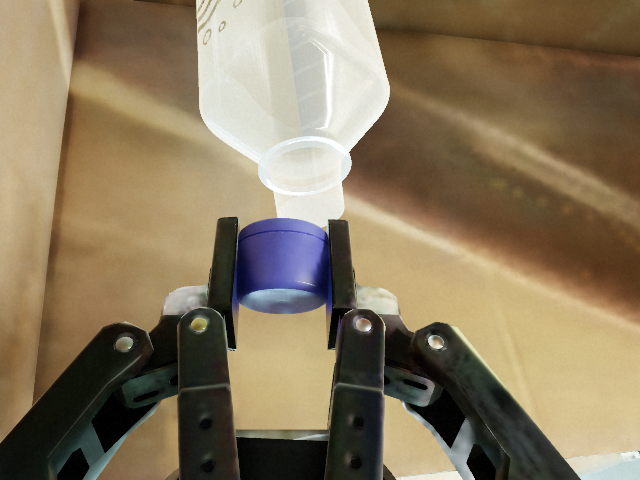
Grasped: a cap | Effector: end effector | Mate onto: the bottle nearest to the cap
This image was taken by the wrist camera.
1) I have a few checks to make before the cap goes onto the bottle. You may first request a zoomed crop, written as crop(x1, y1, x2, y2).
crop(160, 110, 370, 320)
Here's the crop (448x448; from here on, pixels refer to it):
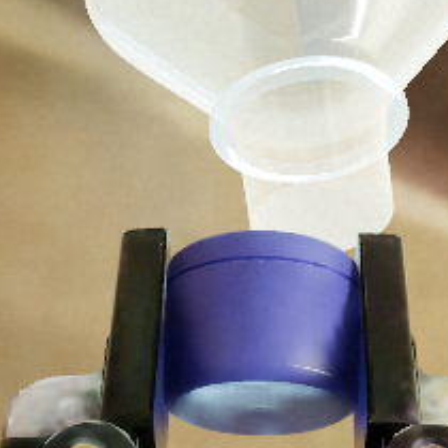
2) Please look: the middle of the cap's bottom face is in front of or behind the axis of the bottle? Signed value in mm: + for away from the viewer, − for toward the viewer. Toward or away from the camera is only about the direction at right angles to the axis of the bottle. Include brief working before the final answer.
Leading end at (263, 271), bottle at (322, 218)
Gap along the axis ≈ 11.2 mm
Pushed straight on, it lands at (256, 208)
Its miss has a component of 17.8 px toward the viewer
Scale that way ≈ 3.4 px/mm
Offset = 17.8 / 3.4 = 5.2 mm
Answer: -5.2
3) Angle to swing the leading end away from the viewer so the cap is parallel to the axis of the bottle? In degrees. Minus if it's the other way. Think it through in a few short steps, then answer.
Leading end at (263, 271)
20 mm back along its center line: (261, 398)
If it were straight, that would be at (276, 392)
The difference has a component of 4.5 px away from the viewer
At about 2.83 px/mm, that's 4.5 / 2.83 = 1.6 mm
Its back end leans asin(1.6 / 20) = 5° that way, so its leading end points toward the viewer
Answer: +5
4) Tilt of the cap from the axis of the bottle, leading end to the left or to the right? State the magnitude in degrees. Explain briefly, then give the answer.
Leading end at (263, 271)
20 mm back along its center line: (261, 398)
If it were straight, that would be at (276, 392)
The difference has a component of 16.5 px to the left
At about 7.02 px/mm, that's 16.5 / 7.02 = 2.4 mm
Its back end leans asin(2.4 / 20) = 7° that way, so its leading end points to the right
Answer: Right, 7 degrees
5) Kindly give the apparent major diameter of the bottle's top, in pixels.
146 px
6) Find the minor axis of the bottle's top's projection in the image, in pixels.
76 px
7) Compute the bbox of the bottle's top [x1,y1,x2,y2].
[251, 177, 394, 255]
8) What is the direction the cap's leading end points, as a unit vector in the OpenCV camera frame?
[-0.01, -0.91, 0.41]
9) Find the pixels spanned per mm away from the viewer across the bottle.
3.3
